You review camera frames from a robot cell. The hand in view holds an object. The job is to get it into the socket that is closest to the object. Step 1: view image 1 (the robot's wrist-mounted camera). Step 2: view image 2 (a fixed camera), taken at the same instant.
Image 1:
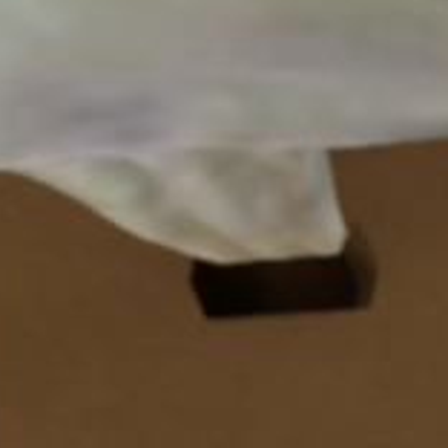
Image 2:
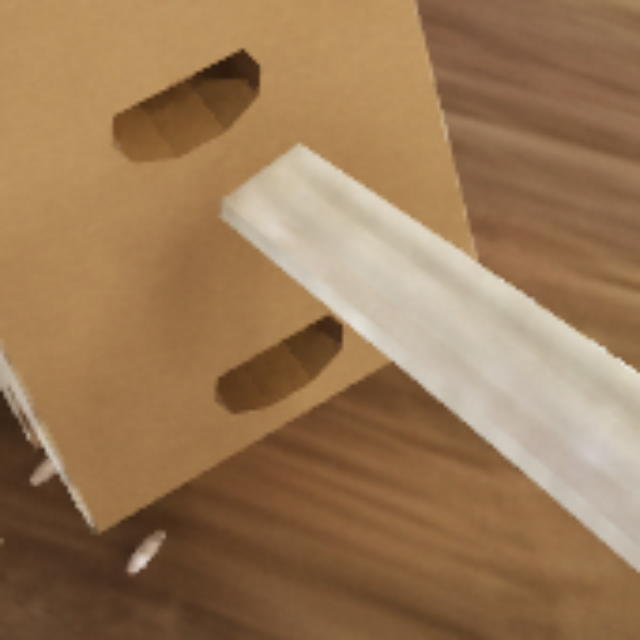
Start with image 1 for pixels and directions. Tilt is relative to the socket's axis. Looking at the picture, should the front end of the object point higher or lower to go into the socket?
lower
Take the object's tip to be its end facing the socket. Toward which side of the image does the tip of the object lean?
Right
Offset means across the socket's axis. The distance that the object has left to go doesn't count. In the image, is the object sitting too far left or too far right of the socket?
Left
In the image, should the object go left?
No
